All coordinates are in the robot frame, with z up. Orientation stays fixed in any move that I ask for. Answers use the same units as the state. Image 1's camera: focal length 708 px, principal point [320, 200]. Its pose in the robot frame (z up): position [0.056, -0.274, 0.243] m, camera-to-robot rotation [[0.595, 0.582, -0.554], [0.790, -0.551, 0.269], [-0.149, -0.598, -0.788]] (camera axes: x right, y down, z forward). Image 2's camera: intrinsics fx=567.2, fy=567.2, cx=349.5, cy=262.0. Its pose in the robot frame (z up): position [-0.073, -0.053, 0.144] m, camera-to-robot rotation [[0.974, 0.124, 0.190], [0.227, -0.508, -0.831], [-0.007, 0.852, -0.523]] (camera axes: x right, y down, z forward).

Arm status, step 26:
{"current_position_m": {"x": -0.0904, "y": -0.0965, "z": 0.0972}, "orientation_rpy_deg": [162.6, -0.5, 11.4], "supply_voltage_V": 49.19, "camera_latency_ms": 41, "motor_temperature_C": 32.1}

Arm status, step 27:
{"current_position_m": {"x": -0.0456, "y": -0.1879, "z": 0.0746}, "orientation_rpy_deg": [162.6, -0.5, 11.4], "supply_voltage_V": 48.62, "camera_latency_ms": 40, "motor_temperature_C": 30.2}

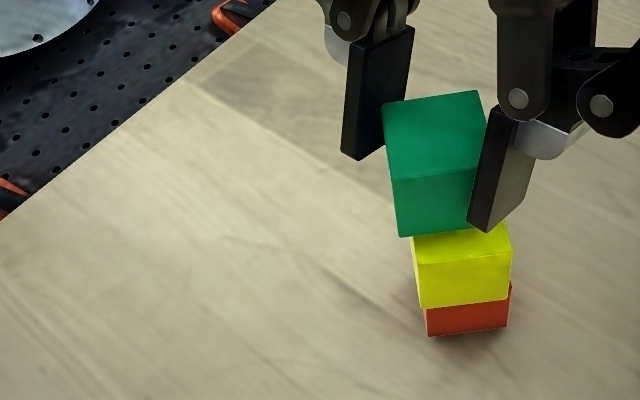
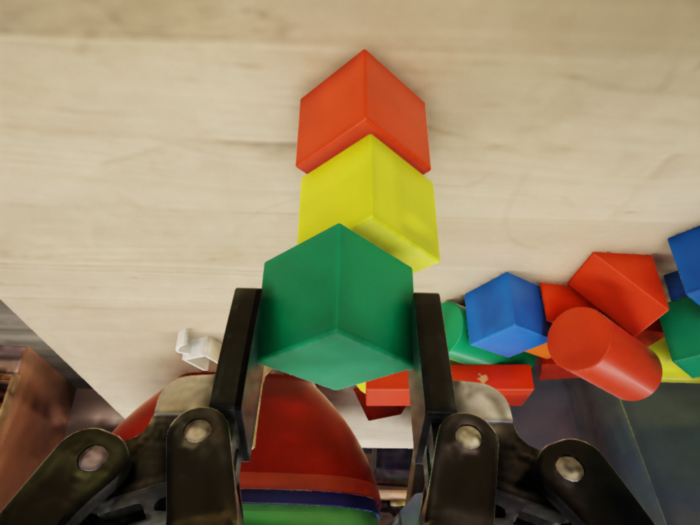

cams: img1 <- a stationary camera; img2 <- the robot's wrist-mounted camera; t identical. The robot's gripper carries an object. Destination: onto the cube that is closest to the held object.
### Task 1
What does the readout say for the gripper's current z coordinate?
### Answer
0.0746
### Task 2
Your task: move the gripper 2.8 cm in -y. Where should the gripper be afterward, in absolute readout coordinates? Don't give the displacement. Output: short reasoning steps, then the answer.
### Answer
Now at {"x": -0.0456, "y": -0.1879, "z": 0.0746}
Move by {"x": 0.0000, "y": -0.0280, "z": 0.0000}
x: -0.0456 + 0.0000 = -0.0456
y: -0.1879 - 0.0280 = -0.2159
z: 0.0746 + 0.0000 = 0.0746
Final answer: {"x": -0.0456, "y": -0.2159, "z": 0.0746}
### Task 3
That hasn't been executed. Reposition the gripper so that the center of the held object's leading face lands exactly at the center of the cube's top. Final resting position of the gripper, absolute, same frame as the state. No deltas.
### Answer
{"x": -0.0369, "y": -0.1887, "z": 0.0716}
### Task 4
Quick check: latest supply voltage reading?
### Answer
48.62 V
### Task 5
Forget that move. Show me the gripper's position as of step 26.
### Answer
{"x": -0.0904, "y": -0.0965, "z": 0.0972}
